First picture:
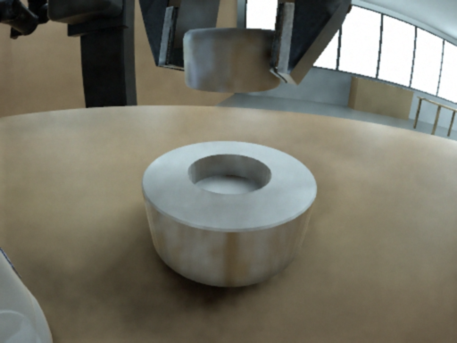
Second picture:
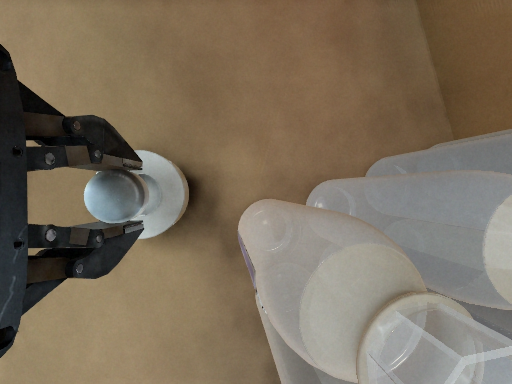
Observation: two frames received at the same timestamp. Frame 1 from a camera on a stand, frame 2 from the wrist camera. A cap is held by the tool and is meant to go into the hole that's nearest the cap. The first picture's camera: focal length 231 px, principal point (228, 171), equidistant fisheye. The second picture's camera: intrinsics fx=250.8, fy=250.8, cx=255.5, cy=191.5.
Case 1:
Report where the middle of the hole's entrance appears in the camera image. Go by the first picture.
(229, 170)

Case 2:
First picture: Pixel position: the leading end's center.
(232, 81)

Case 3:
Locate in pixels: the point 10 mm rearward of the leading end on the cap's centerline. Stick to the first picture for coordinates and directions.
(232, 52)

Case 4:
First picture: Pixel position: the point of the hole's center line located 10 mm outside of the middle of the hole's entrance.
(230, 147)

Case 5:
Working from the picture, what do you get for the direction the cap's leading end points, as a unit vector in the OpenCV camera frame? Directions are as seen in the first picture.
[0.00, 0.83, 0.56]

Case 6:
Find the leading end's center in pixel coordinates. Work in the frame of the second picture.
(122, 195)

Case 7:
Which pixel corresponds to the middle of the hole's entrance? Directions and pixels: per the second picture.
(138, 194)

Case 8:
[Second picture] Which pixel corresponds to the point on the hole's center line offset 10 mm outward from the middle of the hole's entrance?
(134, 195)

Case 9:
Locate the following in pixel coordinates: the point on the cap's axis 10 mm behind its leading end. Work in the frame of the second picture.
(117, 195)

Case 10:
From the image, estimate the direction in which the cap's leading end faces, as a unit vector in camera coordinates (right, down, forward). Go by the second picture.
[-0.25, 0.00, 0.97]

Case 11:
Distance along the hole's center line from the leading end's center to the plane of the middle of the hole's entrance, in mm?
34.9 mm

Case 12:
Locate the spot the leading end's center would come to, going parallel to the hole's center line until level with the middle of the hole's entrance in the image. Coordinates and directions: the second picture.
(139, 194)

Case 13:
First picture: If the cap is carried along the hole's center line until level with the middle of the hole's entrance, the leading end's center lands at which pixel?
(229, 171)

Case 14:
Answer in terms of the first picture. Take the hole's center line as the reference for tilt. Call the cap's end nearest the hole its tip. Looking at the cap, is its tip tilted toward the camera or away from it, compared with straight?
away

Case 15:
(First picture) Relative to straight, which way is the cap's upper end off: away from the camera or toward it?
Its upper end is off toward the camera.
